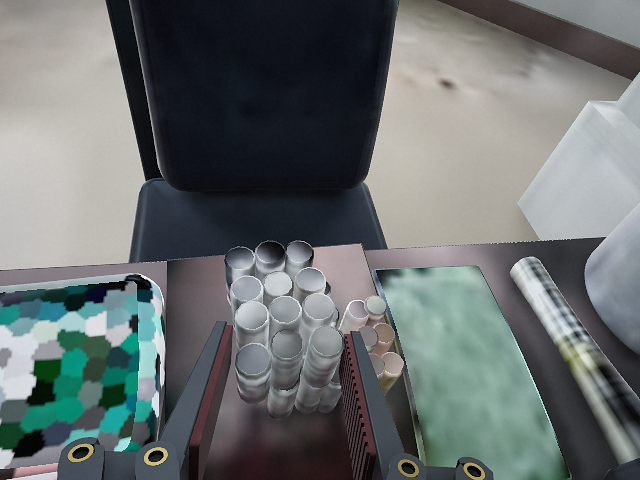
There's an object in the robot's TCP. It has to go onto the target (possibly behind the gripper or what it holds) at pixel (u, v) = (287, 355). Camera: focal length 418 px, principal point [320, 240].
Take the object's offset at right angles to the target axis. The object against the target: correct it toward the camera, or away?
away

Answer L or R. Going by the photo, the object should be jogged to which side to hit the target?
R

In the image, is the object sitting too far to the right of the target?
No

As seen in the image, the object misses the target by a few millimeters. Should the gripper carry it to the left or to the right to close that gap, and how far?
To the right, 7.7 mm
